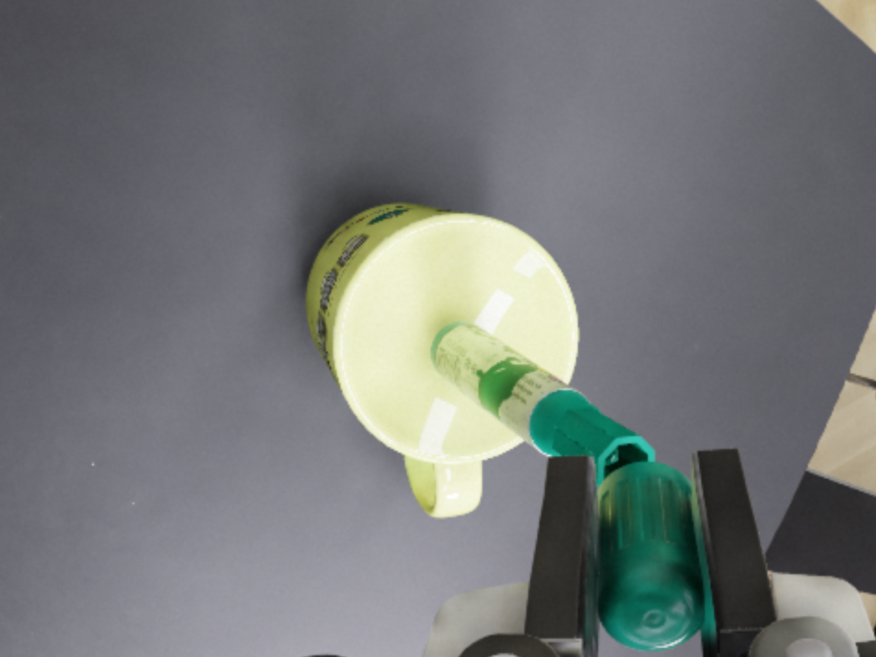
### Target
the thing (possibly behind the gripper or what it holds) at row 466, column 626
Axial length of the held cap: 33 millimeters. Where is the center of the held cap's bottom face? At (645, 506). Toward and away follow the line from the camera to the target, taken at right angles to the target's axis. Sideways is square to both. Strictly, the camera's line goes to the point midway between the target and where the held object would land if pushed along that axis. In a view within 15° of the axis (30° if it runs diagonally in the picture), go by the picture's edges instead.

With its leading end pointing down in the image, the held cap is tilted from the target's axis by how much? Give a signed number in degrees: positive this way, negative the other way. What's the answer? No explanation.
-20

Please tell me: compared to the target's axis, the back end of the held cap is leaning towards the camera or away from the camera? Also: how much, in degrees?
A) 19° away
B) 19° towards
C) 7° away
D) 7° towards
B

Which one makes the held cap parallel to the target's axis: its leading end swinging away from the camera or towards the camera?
Towards

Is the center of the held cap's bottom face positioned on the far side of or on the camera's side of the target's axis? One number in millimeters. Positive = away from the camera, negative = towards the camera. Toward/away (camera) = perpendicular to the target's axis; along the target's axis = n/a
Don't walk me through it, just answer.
-4.6

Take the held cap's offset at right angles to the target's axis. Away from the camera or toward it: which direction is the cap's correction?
Away from the camera.
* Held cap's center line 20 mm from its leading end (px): (651, 566)
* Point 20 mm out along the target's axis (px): (681, 502)
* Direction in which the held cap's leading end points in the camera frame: [0.03, -0.08, 1.00]
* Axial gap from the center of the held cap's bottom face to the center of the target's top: 18.5 mm
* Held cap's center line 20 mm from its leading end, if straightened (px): (712, 552)
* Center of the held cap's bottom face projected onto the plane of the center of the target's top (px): (597, 471)
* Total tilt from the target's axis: 27°
